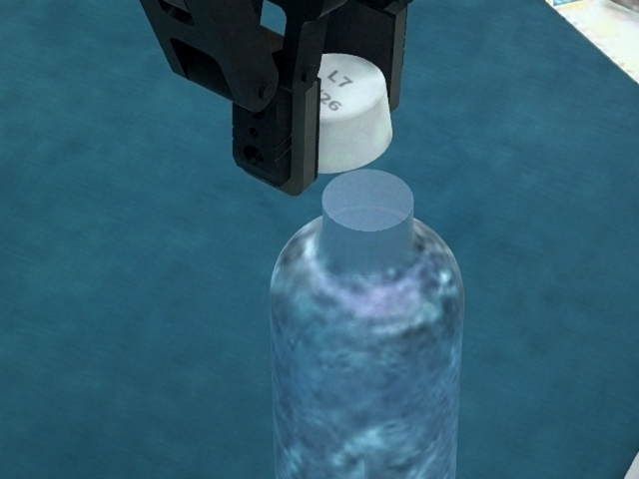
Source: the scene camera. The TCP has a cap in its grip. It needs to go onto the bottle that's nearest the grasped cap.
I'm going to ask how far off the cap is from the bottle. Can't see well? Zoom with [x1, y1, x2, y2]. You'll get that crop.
[160, 50, 470, 360]
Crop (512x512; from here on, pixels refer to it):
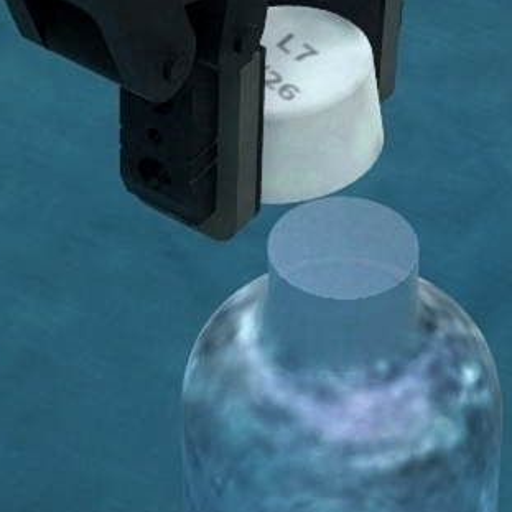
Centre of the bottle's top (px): [342, 247]
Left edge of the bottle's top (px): [266, 245]
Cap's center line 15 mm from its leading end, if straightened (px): [286, 75]
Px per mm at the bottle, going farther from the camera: 4.0

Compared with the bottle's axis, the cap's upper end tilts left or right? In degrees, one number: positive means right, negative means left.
-6

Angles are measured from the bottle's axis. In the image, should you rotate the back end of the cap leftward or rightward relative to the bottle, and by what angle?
Rightward, 6°
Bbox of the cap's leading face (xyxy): [187, 89, 383, 204]

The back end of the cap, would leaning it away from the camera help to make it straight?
No

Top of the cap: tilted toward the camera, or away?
Away

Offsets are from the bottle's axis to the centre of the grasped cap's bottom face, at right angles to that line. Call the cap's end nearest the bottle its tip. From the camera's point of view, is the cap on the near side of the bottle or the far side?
The near side.

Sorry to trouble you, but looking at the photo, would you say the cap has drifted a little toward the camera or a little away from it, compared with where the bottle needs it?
toward
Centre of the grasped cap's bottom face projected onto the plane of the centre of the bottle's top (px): [283, 289]
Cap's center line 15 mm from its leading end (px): [276, 70]
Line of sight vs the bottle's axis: 47 degrees
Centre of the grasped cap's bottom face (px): [285, 145]
